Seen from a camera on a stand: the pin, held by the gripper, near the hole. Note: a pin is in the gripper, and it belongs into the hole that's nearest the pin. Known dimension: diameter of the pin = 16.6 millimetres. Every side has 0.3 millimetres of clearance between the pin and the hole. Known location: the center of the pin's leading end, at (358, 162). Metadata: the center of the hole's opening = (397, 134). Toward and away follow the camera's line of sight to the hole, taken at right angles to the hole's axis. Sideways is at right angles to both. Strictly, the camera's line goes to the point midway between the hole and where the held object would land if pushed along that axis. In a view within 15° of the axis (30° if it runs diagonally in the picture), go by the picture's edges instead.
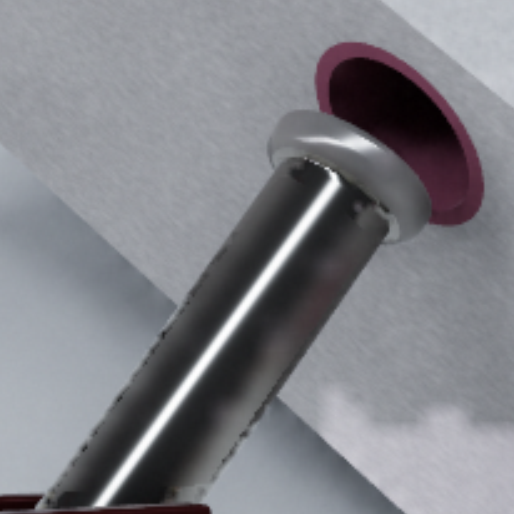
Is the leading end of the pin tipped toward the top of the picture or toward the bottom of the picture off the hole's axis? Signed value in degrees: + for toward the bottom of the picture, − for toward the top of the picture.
-14
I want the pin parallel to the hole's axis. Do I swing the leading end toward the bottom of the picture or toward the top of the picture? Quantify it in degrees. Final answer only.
down, 14°
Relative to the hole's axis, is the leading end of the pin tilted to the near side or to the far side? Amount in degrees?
near side, 8°
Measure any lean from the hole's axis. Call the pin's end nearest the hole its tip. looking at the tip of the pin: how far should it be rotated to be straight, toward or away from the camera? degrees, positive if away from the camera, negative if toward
+8°
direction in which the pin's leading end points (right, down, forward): [0.58, -0.76, 0.30]
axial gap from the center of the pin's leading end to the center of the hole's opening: 5.0 mm
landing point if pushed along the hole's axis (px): (394, 133)
